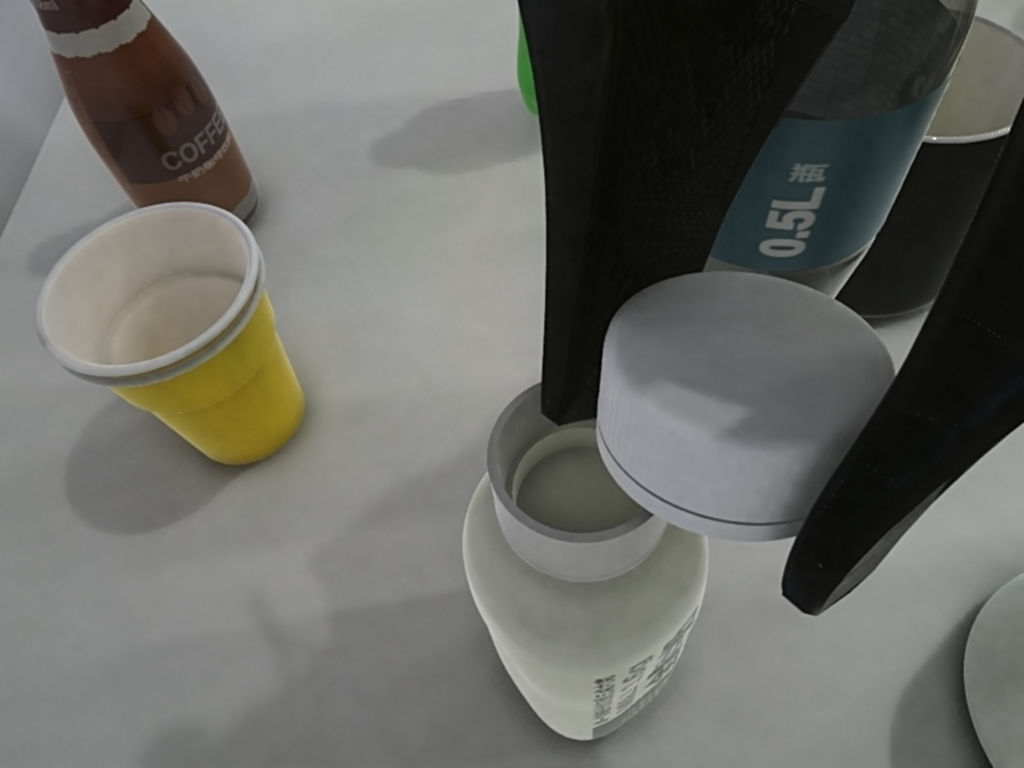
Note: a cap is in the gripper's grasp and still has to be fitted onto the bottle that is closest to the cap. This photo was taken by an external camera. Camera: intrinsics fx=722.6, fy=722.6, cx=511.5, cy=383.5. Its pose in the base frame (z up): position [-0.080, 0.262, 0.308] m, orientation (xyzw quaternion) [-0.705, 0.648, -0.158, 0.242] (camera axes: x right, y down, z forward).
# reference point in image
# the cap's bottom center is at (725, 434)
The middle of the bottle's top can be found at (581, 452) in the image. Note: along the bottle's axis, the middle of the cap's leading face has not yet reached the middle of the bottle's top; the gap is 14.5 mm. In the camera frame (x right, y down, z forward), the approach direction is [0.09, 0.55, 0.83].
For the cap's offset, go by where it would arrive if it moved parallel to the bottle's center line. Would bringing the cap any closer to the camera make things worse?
Yes
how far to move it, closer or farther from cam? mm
farther, 0.8 mm
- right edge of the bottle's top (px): (678, 467)
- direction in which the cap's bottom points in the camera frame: [0.04, 0.74, 0.68]
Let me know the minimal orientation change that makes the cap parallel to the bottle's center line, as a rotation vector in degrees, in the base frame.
[-1, -14, 0]
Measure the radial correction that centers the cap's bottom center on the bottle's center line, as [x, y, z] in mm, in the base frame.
[3.3, 22.2, 0.0]
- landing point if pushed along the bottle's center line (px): (711, 476)
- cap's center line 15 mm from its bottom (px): (742, 359)
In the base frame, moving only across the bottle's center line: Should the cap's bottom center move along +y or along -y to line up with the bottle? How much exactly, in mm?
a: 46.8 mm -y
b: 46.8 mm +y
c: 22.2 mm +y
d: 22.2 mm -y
c
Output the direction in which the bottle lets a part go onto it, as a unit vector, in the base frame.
[0.00, 0.00, -1.00]
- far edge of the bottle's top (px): (596, 373)
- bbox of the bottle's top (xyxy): [486, 373, 678, 542]
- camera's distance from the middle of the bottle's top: 12.8 cm
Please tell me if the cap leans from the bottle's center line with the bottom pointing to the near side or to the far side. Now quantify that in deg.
near side, 14°
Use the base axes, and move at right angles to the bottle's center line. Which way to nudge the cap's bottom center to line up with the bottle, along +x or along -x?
+x
